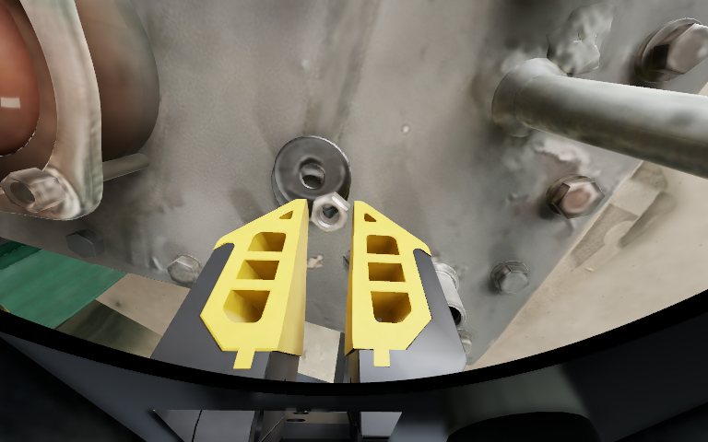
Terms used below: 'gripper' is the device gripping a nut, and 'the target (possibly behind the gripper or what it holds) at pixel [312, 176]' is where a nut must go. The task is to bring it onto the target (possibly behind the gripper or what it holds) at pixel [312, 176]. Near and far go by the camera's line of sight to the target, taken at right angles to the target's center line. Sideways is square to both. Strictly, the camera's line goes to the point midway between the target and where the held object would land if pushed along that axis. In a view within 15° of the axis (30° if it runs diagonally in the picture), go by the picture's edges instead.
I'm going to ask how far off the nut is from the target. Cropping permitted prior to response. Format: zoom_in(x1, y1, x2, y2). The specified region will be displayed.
zoom_in(220, 70, 450, 300)
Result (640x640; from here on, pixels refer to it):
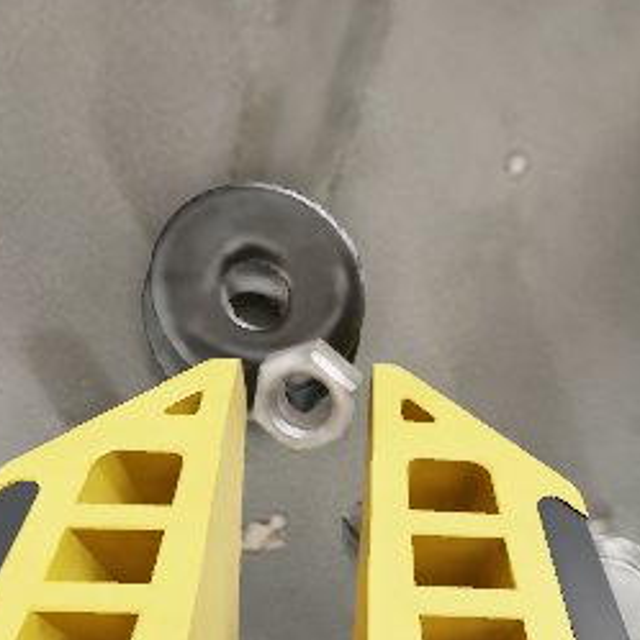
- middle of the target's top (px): (256, 296)
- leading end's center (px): (311, 389)
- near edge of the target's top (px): (306, 198)
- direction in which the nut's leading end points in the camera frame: [0.09, -0.36, 0.93]
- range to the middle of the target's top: 14.7 cm
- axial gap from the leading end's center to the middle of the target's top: 31.2 mm
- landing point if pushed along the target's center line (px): (334, 326)
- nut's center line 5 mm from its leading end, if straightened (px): (306, 402)
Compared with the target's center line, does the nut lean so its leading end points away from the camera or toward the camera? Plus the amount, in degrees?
away, 4 deg
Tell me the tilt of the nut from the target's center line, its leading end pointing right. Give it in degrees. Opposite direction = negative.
+3
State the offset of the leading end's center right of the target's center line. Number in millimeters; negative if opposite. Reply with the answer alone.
+16.4
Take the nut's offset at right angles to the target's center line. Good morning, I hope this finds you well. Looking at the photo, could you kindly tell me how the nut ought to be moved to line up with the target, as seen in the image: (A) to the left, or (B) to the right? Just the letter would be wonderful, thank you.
A
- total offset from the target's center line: 16.6 mm
